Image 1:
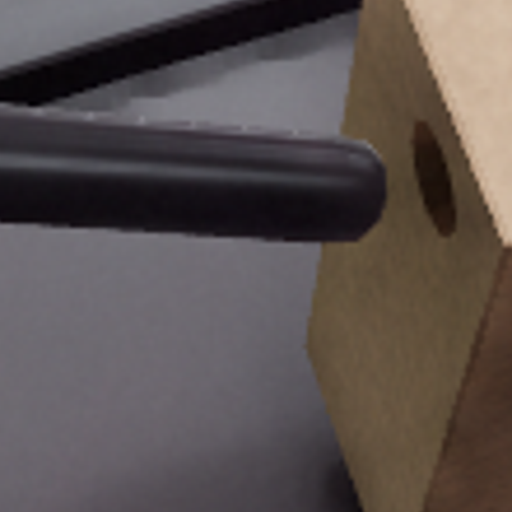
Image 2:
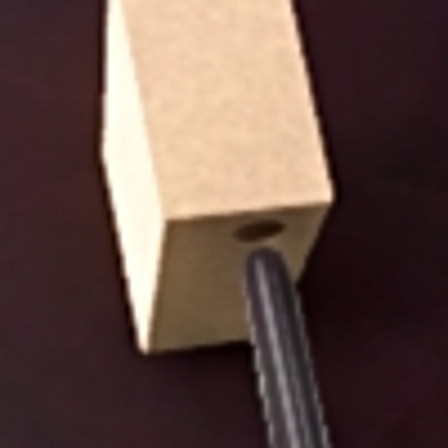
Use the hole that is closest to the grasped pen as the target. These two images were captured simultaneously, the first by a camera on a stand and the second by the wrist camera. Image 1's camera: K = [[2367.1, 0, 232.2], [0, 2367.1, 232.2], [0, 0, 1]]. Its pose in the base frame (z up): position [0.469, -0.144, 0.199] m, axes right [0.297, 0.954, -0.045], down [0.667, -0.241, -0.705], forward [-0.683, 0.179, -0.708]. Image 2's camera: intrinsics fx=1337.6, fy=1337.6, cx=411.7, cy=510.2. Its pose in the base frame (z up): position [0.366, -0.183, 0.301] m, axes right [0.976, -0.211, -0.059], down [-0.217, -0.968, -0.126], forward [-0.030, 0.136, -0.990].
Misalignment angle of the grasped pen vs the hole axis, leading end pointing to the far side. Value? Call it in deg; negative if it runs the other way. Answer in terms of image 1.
20

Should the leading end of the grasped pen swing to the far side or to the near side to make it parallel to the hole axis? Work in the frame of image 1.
Near side
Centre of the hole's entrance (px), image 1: (433, 179)
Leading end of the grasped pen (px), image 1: (364, 191)
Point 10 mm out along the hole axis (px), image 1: (314, 209)
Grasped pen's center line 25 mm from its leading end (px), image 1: (78, 168)
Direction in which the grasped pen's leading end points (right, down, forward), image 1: [0.87, 0.06, 0.48]
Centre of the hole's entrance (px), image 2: (258, 231)
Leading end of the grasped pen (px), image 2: (264, 260)
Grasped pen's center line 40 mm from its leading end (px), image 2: (297, 433)
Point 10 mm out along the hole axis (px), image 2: (269, 282)
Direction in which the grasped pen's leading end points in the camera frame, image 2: [-0.20, -0.82, 0.54]
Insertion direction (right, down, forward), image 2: [-0.21, -0.97, 0.14]
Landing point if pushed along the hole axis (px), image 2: (258, 229)
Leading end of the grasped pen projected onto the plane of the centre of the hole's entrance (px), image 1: (433, 173)

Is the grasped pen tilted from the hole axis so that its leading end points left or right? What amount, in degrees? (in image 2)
Right, 1°

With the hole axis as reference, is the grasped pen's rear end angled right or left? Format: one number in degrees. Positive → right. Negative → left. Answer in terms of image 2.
-1
